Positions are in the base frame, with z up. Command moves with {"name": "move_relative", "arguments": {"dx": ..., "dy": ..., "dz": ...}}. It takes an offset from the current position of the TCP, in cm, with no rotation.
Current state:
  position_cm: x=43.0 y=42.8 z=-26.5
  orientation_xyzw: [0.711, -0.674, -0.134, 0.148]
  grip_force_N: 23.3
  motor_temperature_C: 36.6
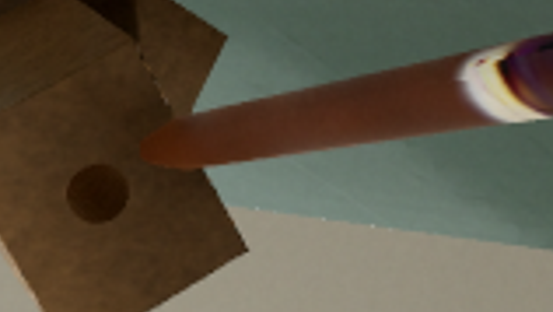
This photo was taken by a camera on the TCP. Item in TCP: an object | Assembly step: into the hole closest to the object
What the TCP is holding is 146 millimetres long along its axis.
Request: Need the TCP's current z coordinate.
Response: -26.5 cm
